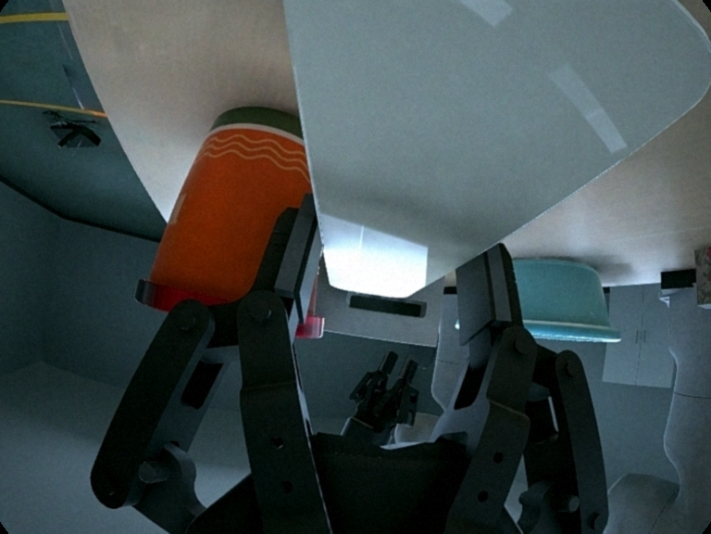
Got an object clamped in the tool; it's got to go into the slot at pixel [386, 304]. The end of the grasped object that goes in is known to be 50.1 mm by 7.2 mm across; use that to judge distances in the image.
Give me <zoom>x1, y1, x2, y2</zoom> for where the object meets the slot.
<zoom>210, 70, 500, 360</zoom>
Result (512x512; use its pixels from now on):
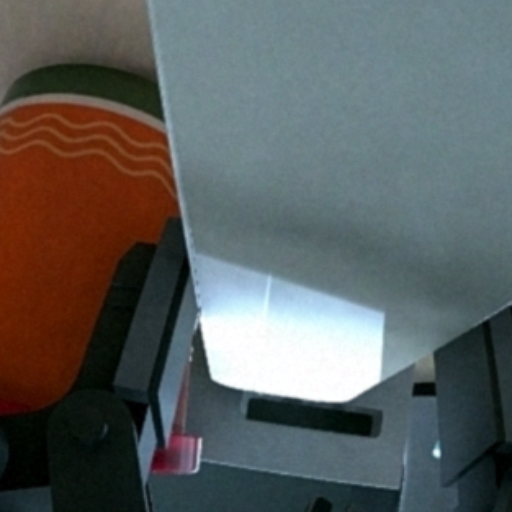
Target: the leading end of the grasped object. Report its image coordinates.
(279, 385)
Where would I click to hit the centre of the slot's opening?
(311, 414)
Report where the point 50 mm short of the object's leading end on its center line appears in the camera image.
(296, 358)
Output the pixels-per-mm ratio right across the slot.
2.7
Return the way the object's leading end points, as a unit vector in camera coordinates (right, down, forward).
[-0.05, 0.22, 0.97]
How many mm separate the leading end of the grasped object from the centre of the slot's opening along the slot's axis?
Hard to tell when looking along the axis: probably 0 to 9 mm. A side view would settle it.
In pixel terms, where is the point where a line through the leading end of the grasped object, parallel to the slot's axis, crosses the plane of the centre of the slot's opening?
(280, 386)
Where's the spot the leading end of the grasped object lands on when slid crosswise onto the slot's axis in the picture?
(312, 414)
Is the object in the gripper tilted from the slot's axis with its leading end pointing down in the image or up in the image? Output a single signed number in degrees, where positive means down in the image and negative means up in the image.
+1.8
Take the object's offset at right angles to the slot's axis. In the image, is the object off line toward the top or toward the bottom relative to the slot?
Toward the top
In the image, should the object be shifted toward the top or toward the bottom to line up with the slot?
Toward the bottom
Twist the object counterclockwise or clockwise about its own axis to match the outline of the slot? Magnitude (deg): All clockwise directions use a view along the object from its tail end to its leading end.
Clockwise, 0.6°
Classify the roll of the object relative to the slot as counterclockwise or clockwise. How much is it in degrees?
Counterclockwise, 0.6°
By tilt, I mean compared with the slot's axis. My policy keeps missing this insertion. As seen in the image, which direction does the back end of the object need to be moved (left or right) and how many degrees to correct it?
Left, 6.7 degrees
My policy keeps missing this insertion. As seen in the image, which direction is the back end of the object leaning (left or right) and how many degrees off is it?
Right, 6.7 degrees
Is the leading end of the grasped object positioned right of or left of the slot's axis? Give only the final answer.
Left
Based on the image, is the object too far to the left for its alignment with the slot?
Yes
